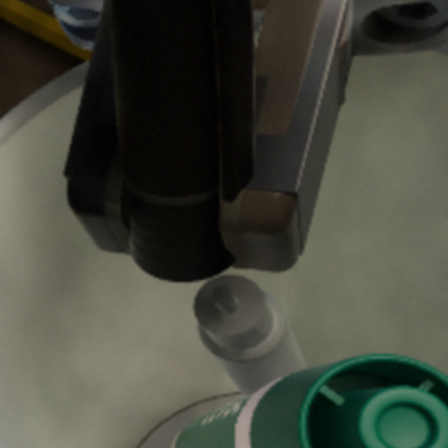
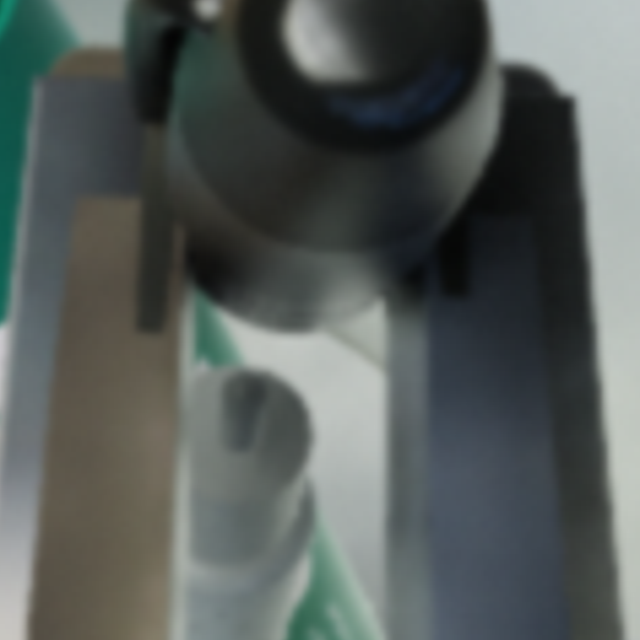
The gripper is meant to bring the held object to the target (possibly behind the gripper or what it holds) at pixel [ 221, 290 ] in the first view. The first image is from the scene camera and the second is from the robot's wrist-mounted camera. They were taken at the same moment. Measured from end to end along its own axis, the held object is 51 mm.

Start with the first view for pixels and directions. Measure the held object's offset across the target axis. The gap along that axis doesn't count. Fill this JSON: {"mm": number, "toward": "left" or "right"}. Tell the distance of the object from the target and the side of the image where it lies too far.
{"mm": 3, "toward": "left"}

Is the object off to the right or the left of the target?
It's off to the left.

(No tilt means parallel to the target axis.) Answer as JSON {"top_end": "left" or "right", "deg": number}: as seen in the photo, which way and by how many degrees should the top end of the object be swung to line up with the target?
{"top_end": "left", "deg": 4}

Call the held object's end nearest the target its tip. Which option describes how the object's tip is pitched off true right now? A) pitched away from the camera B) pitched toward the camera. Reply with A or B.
B

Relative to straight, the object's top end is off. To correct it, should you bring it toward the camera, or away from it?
toward

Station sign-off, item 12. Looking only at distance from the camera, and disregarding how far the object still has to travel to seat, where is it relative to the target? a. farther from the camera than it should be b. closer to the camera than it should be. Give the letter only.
b

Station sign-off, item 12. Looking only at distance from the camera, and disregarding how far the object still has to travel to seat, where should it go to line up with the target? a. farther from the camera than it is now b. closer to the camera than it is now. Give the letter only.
a

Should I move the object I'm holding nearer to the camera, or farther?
I should move it farther.
